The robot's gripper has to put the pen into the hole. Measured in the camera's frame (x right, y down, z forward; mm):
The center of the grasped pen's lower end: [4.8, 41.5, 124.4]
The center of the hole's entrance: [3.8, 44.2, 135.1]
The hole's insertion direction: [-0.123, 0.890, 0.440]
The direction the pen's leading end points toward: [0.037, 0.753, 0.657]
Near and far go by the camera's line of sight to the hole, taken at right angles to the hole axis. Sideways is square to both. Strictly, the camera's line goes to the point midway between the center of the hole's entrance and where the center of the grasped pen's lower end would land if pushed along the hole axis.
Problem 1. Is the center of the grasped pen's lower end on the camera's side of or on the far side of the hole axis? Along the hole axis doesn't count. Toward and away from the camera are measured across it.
camera's side
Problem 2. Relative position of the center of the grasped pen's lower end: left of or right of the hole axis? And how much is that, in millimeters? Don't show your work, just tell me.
2 mm right
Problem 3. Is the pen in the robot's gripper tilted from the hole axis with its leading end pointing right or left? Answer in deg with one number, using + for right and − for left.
6
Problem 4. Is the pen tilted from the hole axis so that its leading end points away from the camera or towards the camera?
away
